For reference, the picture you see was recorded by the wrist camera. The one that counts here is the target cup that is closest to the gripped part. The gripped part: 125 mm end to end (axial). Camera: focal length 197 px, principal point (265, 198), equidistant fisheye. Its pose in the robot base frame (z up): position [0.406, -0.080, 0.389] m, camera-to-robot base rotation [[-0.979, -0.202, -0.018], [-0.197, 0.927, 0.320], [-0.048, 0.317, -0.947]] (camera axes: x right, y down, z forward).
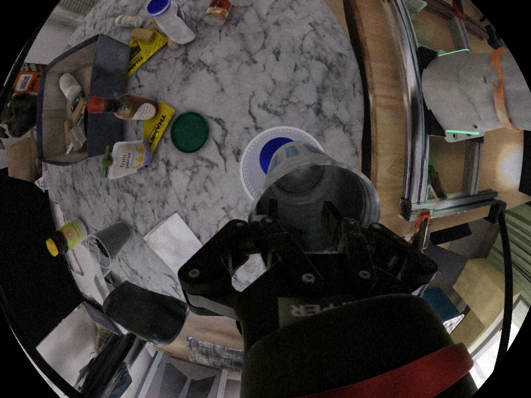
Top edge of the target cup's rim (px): (285, 127)
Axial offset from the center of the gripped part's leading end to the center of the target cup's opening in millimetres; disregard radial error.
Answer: Unclear from nearly end-on: about 0 to 17 mm. A side view would settle it.
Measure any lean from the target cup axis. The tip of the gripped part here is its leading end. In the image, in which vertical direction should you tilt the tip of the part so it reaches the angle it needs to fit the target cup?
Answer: Down
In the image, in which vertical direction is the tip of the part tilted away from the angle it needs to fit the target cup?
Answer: Up
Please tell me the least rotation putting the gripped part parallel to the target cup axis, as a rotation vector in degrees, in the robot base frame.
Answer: [11, 4, 0]
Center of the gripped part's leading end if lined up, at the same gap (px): (284, 172)
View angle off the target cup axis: 11°
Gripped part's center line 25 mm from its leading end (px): (299, 174)
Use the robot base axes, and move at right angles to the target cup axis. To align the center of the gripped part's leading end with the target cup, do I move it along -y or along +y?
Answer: +y
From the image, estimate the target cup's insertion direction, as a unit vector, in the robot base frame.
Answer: [0.00, 0.00, -1.00]
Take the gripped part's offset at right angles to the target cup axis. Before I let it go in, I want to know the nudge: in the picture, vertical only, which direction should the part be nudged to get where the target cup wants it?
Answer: Down
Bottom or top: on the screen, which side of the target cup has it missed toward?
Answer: top
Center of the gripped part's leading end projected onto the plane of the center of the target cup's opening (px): (296, 165)
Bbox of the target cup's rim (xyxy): [242, 128, 326, 211]
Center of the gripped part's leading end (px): (297, 167)
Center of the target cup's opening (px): (284, 171)
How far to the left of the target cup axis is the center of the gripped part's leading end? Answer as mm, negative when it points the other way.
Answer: -15.1
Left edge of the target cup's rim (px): (241, 171)
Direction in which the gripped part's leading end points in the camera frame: [0.02, -0.49, 0.87]
